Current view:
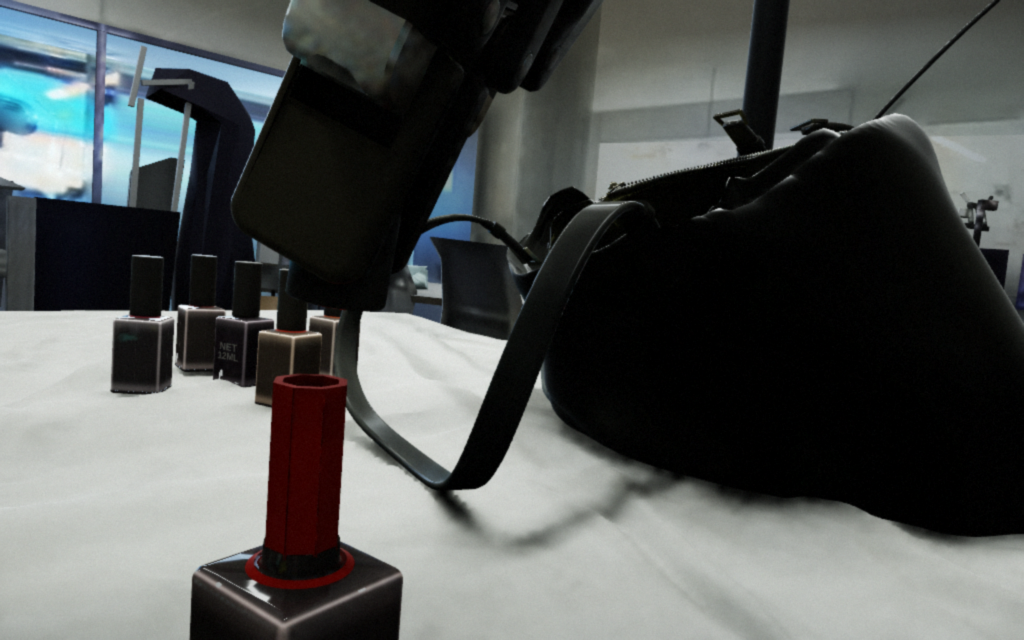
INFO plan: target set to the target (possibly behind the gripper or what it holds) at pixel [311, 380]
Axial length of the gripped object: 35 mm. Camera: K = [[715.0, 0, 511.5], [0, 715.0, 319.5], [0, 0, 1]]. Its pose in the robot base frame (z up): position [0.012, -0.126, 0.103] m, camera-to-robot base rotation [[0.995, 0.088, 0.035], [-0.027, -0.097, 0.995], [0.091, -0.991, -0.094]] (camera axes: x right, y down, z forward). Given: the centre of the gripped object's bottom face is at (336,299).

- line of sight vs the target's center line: 79°
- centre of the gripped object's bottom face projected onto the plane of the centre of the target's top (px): (330,378)
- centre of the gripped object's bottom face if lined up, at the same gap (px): (316,299)
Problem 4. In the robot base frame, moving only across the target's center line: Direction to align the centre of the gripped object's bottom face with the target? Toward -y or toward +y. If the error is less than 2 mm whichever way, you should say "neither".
-y
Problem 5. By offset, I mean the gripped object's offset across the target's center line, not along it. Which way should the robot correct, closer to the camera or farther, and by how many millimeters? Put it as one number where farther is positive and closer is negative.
-2 mm
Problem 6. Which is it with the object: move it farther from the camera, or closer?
Move it closer to the camera, 2 mm.
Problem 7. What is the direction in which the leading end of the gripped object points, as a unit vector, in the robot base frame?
[-0.11, 0.08, -0.99]
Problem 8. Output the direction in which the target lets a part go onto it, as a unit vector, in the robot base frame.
[0.00, 0.00, -1.00]
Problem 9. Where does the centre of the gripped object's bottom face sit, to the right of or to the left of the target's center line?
right
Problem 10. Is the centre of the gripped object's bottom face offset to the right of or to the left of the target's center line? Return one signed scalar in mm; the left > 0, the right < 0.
-3
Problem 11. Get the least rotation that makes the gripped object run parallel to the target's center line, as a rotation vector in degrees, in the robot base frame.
[-5, -6, 0]
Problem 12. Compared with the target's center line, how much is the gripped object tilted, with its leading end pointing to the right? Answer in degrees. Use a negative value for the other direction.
-5
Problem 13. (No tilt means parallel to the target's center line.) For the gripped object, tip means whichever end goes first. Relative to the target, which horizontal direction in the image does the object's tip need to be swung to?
Right
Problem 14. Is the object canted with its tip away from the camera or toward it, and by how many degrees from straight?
Tip away from the camera, 6°
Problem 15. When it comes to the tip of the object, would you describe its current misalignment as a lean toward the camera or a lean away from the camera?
Away
